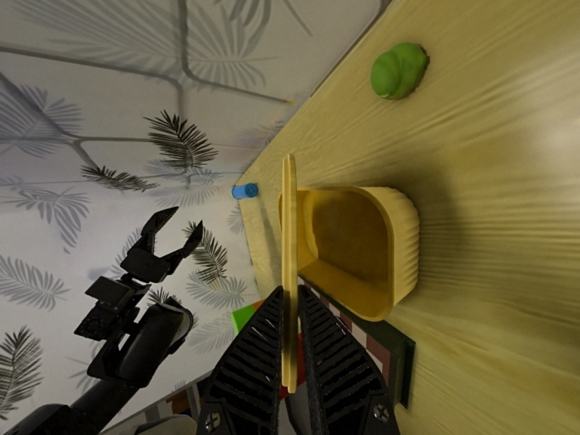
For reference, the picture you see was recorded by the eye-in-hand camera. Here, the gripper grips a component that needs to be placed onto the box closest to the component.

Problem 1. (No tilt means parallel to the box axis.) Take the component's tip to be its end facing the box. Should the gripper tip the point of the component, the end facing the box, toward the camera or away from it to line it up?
Away from it
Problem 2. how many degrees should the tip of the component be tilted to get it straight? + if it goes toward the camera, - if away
-23°
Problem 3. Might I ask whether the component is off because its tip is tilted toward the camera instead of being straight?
Yes
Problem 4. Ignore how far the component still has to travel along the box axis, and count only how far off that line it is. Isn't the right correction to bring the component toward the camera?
No
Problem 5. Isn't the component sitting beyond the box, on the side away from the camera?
No
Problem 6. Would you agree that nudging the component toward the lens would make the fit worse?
Yes
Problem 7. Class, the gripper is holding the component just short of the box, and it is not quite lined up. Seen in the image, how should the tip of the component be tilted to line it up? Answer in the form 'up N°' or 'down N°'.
up 17°
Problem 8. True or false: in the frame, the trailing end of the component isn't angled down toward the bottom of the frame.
True
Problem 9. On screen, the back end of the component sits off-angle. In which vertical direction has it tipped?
Up
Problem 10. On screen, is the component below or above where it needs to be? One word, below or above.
below
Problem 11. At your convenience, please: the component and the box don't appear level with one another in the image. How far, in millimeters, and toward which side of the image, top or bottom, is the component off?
Toward the bottom, 7.4 mm
